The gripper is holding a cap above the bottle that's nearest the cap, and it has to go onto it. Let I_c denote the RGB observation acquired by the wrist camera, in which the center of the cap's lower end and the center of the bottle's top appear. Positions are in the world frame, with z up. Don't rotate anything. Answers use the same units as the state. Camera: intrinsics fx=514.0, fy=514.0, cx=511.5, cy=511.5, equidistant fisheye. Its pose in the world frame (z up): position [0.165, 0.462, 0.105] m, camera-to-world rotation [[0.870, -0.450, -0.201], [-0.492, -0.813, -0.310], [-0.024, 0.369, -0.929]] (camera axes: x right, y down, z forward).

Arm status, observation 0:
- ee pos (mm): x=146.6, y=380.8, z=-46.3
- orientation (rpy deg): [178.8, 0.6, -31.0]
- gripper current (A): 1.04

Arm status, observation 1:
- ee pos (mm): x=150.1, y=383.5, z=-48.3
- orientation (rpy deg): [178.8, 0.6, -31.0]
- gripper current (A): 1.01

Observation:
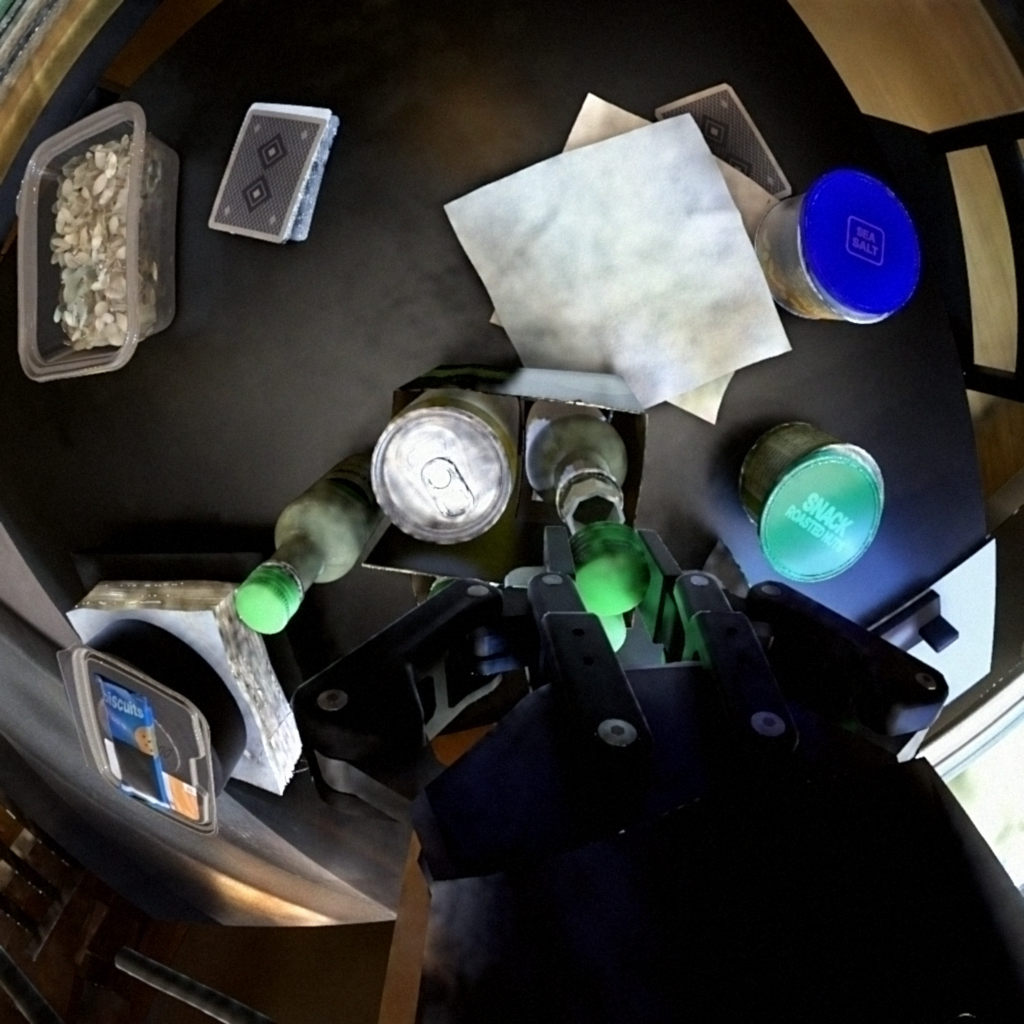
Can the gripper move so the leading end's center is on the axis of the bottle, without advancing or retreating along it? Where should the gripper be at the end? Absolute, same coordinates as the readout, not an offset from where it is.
x=151.7, y=386.8, z=-48.3

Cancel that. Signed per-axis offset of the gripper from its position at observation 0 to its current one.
x=3.5, y=2.7, z=-2.0

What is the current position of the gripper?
x=150.1, y=383.5, z=-48.3

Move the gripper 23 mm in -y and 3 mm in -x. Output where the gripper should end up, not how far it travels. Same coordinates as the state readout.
x=147.1, y=360.5, z=-48.3
